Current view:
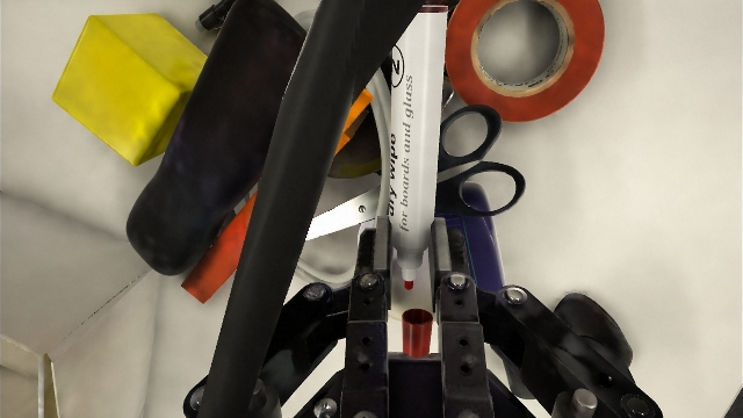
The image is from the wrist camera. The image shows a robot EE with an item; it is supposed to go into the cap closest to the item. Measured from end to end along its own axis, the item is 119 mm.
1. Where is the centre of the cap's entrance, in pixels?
(417, 316)
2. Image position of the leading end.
(408, 288)
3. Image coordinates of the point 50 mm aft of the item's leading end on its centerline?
(412, 188)
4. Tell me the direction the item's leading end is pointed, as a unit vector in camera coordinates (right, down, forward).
[0.00, 0.90, 0.43]
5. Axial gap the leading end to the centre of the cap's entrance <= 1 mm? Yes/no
no
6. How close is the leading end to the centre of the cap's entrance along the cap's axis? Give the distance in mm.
16.5 mm
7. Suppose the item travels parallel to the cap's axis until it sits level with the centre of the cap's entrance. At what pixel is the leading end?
(407, 320)
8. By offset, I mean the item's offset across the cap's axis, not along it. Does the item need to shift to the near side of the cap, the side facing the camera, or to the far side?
far
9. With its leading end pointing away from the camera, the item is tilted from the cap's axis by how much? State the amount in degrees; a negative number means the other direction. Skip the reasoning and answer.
7
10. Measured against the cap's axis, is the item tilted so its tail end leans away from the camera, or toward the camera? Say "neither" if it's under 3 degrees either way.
toward
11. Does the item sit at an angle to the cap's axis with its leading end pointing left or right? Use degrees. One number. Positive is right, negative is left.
0
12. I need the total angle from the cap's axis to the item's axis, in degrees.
7 degrees
